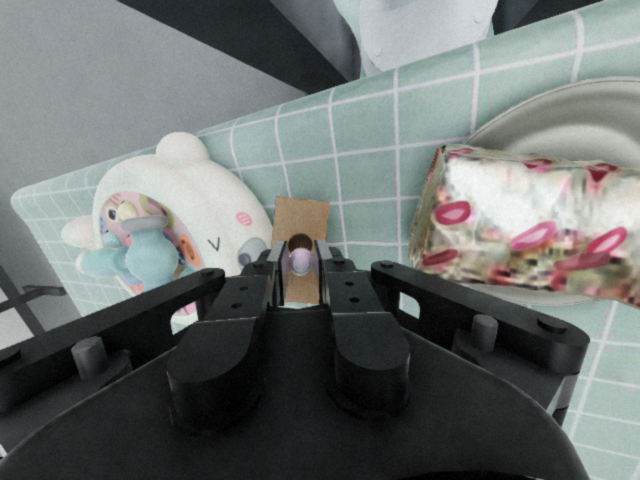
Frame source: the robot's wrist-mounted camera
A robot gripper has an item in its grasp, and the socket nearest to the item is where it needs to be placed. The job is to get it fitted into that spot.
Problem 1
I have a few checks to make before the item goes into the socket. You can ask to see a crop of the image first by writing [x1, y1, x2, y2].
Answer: [270, 210, 370, 310]
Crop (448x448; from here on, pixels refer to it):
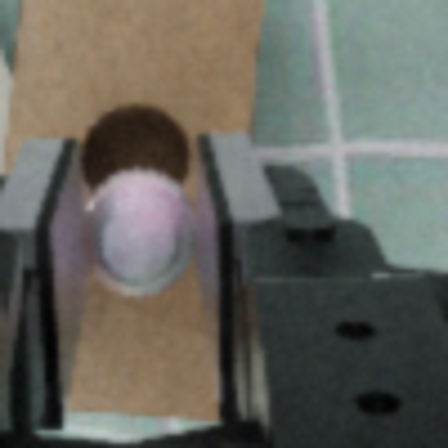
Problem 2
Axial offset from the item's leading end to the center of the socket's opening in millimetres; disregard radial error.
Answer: Can't tell exactly when looking along the axis: probably 3 to 20 mm. A side view would help.
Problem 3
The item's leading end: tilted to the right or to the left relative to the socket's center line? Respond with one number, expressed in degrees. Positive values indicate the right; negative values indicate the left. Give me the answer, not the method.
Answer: 0
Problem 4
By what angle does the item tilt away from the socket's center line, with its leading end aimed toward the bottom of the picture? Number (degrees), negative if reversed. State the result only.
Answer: 1
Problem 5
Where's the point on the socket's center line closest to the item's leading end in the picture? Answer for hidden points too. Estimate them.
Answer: (136, 169)
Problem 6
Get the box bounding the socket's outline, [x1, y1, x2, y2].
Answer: [76, 104, 195, 223]
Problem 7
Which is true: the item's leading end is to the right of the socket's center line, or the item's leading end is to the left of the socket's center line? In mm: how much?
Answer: Right, 0.5 mm
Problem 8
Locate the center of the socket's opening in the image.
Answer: (135, 163)
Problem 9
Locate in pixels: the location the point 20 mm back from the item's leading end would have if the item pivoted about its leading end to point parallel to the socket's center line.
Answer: (140, 241)
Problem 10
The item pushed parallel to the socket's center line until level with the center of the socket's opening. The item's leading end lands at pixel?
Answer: (138, 213)
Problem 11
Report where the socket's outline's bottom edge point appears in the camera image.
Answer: (136, 223)
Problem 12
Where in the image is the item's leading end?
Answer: (139, 223)
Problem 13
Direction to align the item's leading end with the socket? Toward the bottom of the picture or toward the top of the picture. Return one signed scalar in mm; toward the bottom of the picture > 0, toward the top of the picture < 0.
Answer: -7.8
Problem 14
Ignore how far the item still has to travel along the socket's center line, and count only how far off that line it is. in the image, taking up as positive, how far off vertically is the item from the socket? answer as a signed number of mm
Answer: -7.8 mm
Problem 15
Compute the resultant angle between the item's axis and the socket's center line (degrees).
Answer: 1°
